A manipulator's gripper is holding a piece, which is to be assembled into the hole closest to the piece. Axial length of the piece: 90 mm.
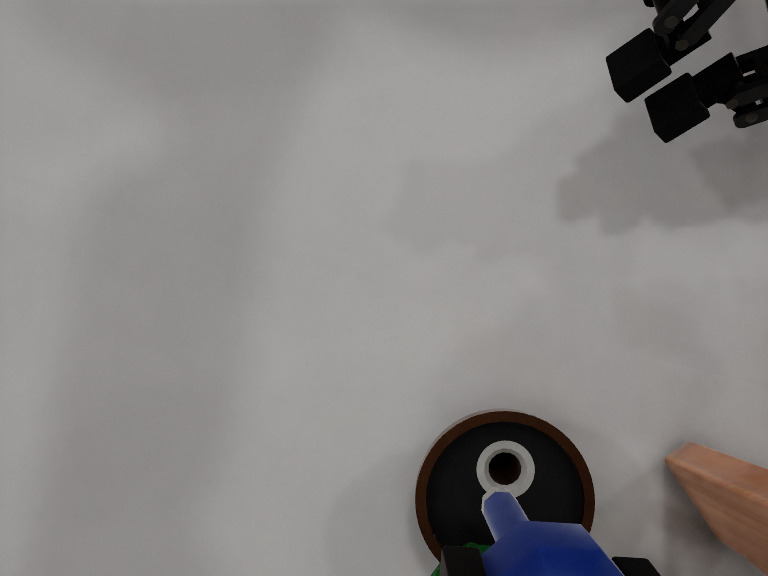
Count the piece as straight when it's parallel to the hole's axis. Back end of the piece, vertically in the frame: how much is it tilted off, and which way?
6°, down
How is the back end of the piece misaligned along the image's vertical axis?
Tilted down
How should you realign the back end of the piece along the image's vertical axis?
Tilt it up
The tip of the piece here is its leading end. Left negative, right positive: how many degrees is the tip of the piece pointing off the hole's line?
-4°
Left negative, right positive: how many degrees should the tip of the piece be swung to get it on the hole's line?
4°
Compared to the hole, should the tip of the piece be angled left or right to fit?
Right.
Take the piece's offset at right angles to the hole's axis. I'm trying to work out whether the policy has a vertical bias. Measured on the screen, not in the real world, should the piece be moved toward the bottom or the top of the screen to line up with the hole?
Bottom
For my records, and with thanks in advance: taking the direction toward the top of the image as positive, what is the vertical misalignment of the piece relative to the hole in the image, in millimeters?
+2.4 mm
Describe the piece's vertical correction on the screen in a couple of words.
Move it down
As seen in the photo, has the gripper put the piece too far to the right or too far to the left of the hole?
It has put it too far to the left.
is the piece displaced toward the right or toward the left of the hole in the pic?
toward the left
